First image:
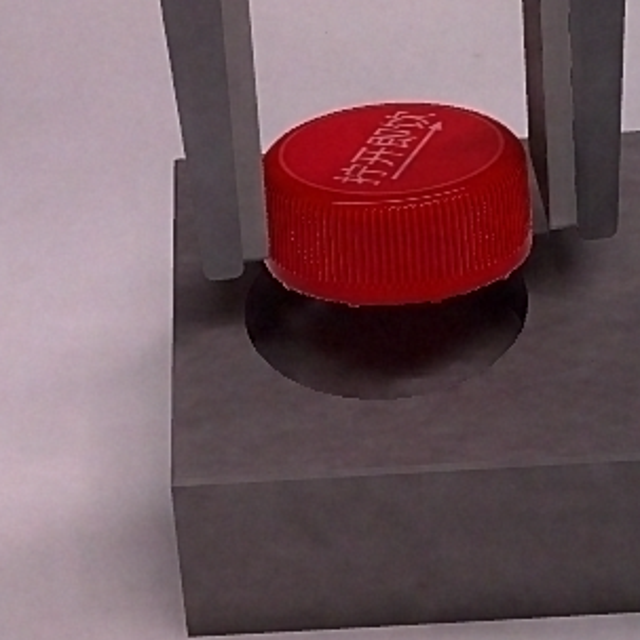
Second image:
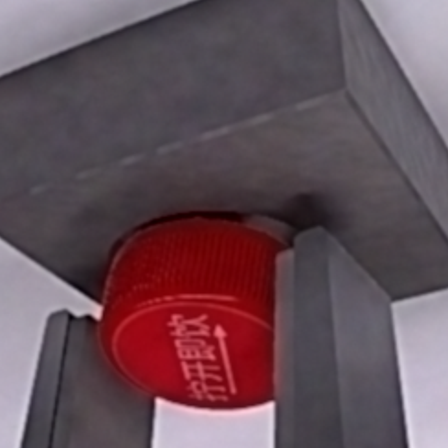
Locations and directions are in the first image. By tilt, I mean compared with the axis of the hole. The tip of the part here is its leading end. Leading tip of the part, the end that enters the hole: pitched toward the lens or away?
Toward the lens
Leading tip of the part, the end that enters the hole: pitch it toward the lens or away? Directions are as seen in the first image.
Away
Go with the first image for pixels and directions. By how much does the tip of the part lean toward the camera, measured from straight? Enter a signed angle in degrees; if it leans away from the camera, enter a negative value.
15°
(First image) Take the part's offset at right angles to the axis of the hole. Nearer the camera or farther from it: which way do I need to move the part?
Nearer the camera.
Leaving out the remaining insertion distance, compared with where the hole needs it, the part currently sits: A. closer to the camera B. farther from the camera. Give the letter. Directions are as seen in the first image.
B
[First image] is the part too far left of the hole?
no
